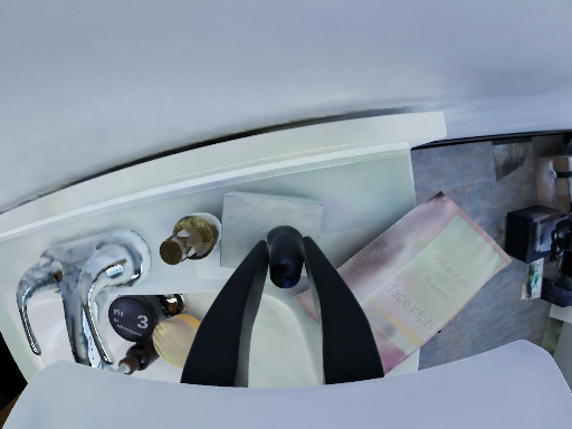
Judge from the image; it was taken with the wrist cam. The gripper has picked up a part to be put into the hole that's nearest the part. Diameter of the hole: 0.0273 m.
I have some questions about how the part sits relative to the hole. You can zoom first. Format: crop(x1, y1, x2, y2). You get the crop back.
crop(230, 210, 350, 330)
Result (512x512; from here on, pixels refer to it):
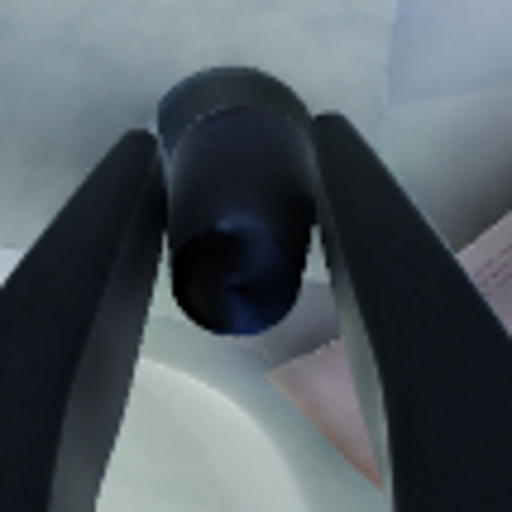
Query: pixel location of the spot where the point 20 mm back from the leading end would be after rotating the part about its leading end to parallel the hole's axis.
(241, 215)
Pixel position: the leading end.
(244, 173)
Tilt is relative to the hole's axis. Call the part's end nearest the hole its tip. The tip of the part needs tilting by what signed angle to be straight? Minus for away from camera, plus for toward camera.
-7°
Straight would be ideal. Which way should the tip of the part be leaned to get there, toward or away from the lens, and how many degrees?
Away from the lens, 7°
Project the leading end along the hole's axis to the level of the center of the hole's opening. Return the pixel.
(244, 163)
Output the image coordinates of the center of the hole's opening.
(231, 151)
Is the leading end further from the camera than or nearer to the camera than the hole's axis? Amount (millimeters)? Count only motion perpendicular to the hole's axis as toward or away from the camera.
1.9 mm further
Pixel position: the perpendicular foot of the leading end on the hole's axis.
(230, 160)
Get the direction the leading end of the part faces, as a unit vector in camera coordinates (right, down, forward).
[0.04, -0.27, 0.96]
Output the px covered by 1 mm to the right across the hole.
6.4
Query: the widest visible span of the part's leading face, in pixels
150
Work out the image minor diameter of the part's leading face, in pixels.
136
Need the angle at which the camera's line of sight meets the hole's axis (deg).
15
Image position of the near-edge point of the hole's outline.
(238, 65)
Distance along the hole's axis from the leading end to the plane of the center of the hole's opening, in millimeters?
Can't tell exactly from this far: roughly 0 to 10 mm. A closer look would help.
